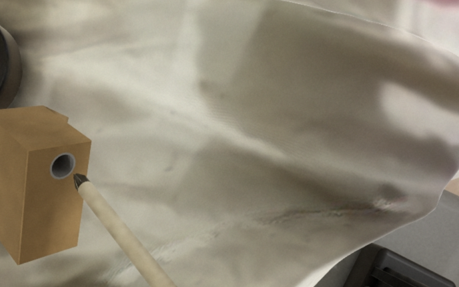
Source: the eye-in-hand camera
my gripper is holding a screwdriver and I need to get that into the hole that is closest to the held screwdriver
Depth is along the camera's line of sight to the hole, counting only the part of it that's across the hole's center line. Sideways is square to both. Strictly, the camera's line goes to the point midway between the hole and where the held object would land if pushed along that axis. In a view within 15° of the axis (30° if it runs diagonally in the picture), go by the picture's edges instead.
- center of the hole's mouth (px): (62, 166)
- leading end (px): (75, 175)
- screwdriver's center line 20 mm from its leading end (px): (106, 215)
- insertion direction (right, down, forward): [-0.60, -0.37, 0.71]
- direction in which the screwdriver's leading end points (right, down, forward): [-0.51, -0.46, 0.73]
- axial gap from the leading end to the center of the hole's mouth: 13 mm
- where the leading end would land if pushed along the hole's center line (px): (53, 156)
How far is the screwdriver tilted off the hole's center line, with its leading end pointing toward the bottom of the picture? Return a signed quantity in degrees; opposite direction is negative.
-7
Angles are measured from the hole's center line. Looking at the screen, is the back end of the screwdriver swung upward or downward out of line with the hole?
downward
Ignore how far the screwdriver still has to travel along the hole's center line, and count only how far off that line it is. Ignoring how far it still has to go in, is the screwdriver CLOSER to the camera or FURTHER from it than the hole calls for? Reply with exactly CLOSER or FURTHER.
CLOSER
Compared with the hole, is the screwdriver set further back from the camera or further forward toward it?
Further forward
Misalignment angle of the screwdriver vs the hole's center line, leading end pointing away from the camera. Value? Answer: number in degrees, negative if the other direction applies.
0
